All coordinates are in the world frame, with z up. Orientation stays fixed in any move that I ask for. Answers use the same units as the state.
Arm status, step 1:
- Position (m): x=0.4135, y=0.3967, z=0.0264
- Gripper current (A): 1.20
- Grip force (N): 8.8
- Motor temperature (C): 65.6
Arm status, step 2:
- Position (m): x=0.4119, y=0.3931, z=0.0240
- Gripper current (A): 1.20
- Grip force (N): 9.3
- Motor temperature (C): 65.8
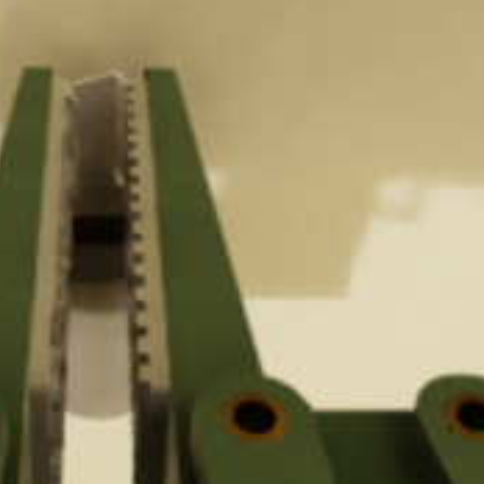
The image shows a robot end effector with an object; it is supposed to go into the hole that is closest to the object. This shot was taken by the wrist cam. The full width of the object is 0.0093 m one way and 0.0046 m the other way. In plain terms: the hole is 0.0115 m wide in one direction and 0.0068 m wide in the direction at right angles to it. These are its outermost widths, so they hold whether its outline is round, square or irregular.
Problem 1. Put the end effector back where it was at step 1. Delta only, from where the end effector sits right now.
x=0.0016, y=0.0036, z=0.0024
